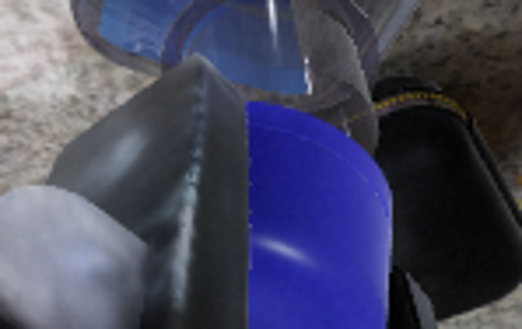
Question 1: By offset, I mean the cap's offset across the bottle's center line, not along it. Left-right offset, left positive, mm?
3 mm

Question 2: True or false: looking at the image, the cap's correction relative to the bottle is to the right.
True

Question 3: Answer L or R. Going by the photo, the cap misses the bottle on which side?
L

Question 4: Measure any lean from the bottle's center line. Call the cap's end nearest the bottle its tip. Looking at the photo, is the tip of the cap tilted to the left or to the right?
To the right.

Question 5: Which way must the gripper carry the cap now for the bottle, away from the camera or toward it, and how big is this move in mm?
Toward the camera, 2 mm.

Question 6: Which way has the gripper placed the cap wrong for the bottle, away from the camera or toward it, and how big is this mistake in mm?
Away from the camera, 2 mm.

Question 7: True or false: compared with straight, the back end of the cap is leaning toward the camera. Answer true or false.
true

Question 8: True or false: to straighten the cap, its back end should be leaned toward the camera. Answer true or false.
false
